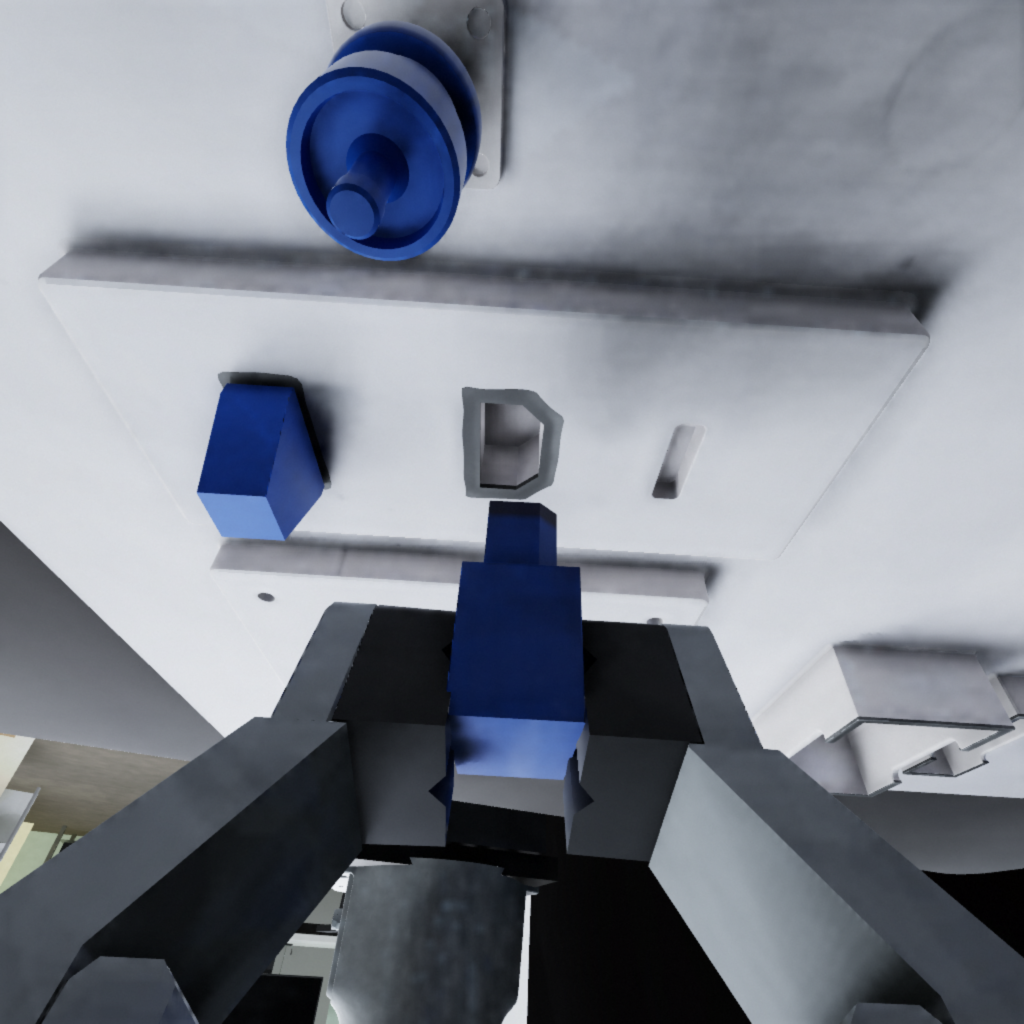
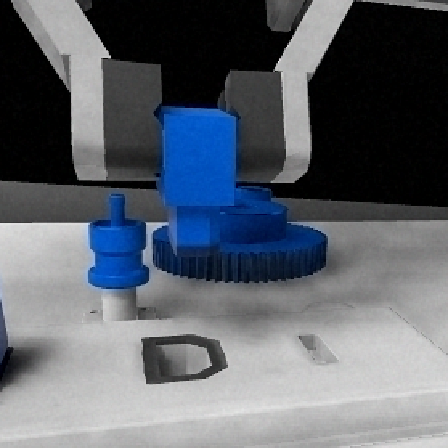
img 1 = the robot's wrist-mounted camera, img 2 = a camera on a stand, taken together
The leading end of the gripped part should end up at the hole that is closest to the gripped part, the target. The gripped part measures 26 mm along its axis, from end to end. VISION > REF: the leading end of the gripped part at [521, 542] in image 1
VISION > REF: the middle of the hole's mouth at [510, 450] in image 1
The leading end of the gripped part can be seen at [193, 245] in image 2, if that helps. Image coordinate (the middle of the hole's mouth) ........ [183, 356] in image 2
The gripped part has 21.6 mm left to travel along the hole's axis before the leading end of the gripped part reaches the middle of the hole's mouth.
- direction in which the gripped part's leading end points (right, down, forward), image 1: [0.05, -0.78, 0.62]
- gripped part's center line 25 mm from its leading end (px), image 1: [512, 742]
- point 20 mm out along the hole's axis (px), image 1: [503, 550]
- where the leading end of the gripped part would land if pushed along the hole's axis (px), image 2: [193, 347]
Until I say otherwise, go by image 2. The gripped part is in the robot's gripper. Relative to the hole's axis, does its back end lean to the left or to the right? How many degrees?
0 degrees
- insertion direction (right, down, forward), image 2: [-0.06, 0.97, 0.23]
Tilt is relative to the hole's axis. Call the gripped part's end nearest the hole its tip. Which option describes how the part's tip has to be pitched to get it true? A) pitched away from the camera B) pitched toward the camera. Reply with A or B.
B
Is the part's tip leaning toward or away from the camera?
It's leaning away from the camera.
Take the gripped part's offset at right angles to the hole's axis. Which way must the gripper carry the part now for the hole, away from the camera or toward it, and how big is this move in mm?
Toward the camera, 4 mm.
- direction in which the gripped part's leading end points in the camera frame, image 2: [-0.07, 0.96, 0.27]
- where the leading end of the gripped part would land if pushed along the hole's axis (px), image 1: [526, 432]
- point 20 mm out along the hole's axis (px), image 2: [183, 258]
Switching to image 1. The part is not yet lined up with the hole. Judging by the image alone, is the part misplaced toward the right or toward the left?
Toward the right
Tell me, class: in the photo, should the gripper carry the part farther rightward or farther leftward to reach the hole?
It should carry it farther leftward.
